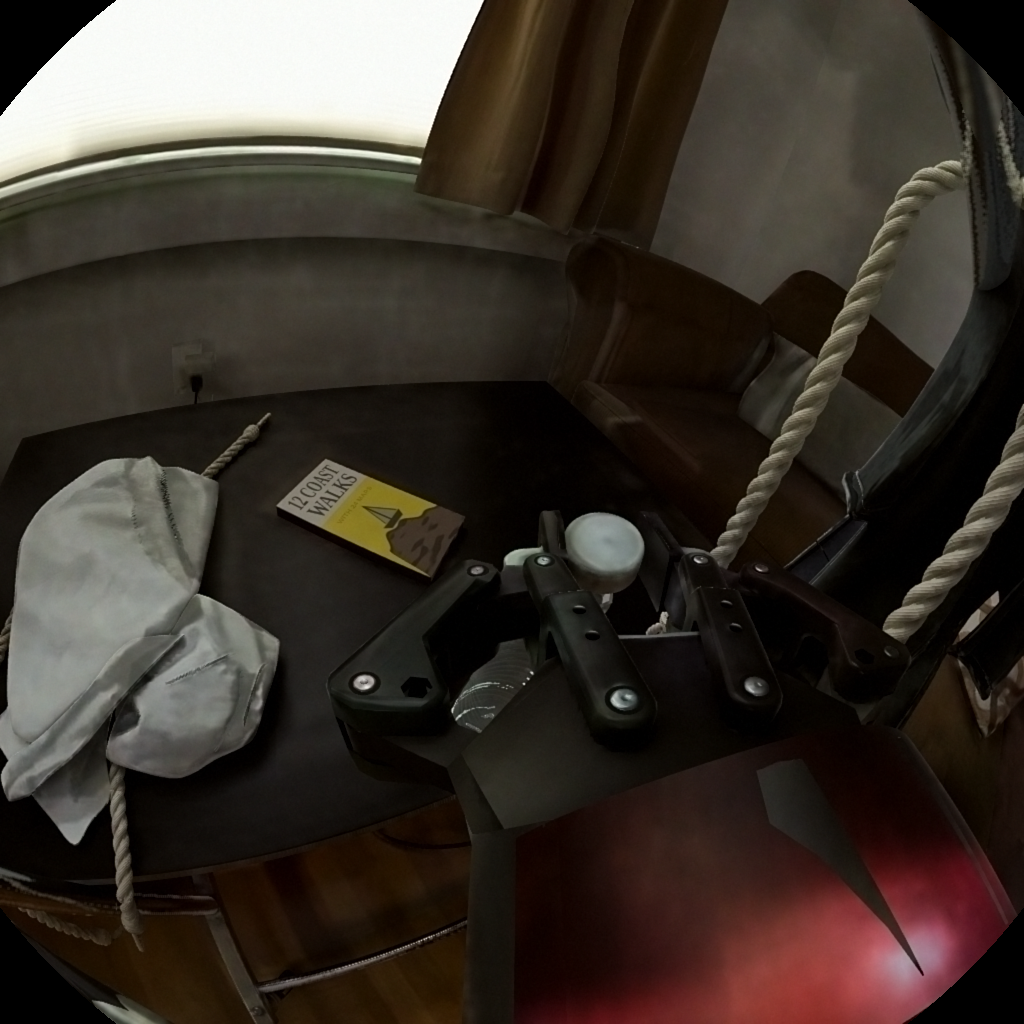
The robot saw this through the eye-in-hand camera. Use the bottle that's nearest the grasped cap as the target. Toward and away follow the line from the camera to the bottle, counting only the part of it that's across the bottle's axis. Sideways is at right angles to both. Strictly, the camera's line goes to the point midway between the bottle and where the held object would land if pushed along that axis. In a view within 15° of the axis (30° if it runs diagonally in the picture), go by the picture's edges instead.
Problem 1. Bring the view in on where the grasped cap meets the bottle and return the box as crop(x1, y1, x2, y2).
crop(510, 510, 660, 660)
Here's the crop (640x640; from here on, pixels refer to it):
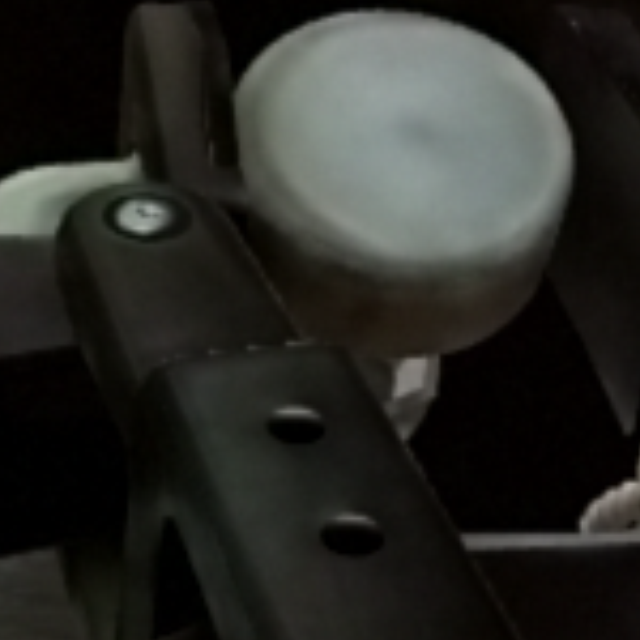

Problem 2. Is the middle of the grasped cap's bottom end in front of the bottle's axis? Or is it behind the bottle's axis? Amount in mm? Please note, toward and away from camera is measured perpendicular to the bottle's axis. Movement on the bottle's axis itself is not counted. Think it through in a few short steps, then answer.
Bottom at [383, 219], bottle at [332, 321]
Gap along the axis ≈ 18.8 mm
Pushed straight on, it lands at [303, 350]
Its miss has a component of 39.2 px toward the viewer
Scale that way ≈ 7.45 px/mm
Offset = 39.2 / 7.45 = 5.3 mm
Answer: In front, 5.3 mm

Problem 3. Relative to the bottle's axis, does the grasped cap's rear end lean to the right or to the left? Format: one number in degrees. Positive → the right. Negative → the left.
-11

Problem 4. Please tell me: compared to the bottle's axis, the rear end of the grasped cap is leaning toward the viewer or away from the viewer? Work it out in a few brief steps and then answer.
Bottom at [383, 219]
10 mm back along its center line: [399, 146]
If it were straight, that would be at [429, 141]
The difference has a component of 15.7 px toward the viewer
At about 7.46 px/mm, that's 15.7 / 7.46 = 2.1 mm
Its rear end leans asin(2.1 / 10) = 12° that way, so its bottom points away from the viewer
Answer: Toward

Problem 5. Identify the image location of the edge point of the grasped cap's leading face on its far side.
[443, 105]

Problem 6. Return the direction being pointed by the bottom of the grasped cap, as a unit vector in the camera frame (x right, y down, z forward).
[0.01, 0.69, 0.73]

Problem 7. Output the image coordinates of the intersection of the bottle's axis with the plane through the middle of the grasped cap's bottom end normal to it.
[411, 191]
